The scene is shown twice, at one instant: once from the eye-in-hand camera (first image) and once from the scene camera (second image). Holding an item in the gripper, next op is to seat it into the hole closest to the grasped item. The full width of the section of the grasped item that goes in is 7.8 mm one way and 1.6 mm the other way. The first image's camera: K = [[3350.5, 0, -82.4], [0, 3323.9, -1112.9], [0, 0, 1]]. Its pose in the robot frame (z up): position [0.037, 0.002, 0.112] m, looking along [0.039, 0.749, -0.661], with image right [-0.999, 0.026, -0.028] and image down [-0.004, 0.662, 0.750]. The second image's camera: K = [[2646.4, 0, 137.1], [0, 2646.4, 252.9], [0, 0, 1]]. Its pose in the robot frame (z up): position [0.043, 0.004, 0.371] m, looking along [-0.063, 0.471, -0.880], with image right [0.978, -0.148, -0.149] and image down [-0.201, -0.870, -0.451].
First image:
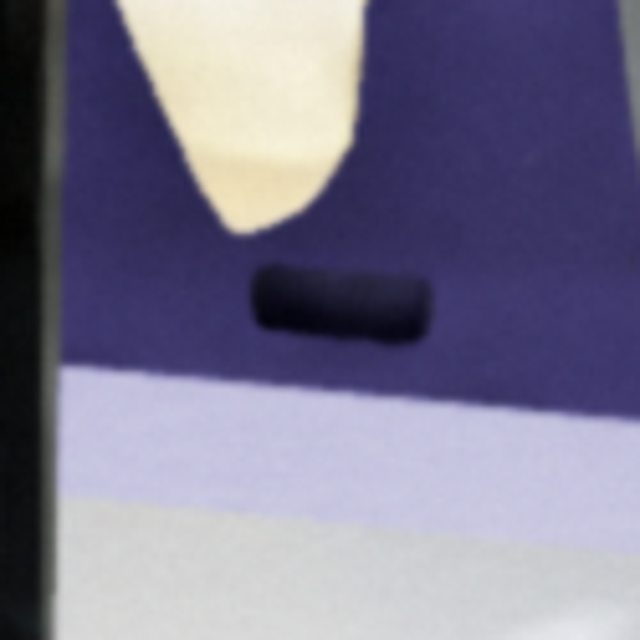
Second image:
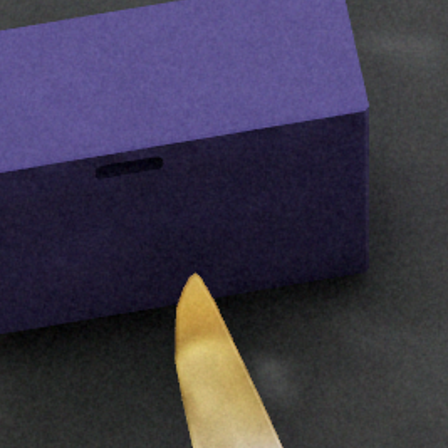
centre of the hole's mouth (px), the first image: [342, 305]
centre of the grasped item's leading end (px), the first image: [245, 228]
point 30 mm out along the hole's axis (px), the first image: [385, 90]
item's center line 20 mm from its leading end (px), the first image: [259, 61]
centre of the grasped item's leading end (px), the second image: [192, 272]
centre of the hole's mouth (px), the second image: [128, 167]
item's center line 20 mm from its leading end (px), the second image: [218, 405]
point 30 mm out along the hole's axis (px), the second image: [161, 357]
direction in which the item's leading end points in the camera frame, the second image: [-0.17, -0.87, 0.46]
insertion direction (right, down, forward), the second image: [-0.15, -0.87, 0.47]
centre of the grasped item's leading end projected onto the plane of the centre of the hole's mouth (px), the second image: [169, 147]
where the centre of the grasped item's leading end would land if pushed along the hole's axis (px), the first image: [227, 360]
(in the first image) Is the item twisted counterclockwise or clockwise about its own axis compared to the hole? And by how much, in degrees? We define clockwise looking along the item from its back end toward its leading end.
clockwise, 2.6 degrees
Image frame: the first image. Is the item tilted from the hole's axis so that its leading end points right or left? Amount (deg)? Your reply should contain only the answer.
right, 1.0 degrees
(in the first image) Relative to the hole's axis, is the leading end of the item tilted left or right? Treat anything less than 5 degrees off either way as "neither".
neither
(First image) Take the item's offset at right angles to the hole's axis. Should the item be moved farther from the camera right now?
Yes
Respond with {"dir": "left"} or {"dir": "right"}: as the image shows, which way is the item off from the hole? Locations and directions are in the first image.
{"dir": "left"}
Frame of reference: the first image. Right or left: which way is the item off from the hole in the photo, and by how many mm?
Left, 5.5 mm
